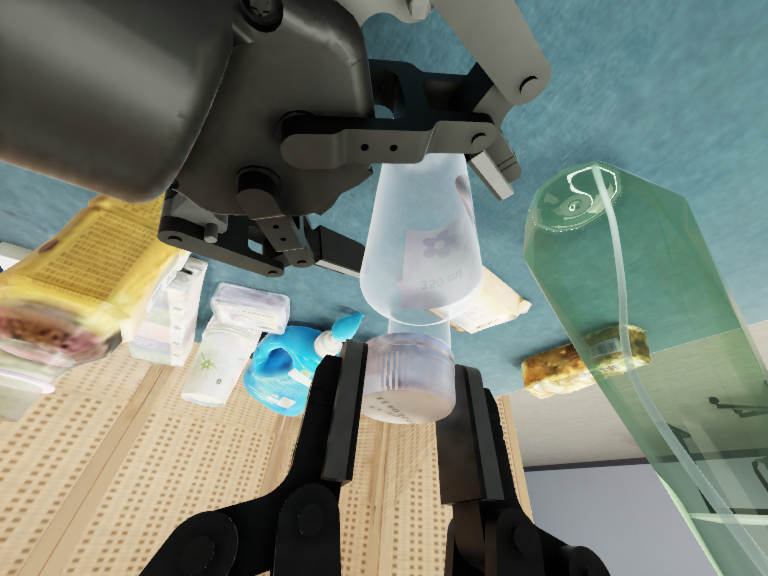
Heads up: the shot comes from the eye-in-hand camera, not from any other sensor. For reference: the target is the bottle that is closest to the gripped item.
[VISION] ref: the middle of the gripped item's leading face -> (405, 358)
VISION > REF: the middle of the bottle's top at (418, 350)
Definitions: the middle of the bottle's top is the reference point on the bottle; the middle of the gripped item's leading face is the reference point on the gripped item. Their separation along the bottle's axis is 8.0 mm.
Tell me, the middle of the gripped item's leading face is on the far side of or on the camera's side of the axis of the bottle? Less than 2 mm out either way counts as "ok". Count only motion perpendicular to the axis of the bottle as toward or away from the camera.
camera's side
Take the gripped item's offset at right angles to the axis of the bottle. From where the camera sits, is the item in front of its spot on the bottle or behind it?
in front
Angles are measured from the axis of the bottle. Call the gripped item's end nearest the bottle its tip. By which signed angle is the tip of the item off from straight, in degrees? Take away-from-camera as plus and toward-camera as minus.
+3°
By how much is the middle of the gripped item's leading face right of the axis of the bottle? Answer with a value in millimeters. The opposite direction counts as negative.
-4.7
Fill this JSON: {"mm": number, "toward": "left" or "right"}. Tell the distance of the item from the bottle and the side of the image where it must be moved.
{"mm": 4.7, "toward": "right"}
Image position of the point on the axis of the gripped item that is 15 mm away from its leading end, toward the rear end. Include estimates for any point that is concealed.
(405, 401)
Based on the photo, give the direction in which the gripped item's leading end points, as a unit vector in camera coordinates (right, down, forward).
[0.06, -0.75, 0.66]
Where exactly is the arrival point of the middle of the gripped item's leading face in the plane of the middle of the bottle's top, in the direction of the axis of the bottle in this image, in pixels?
(405, 337)
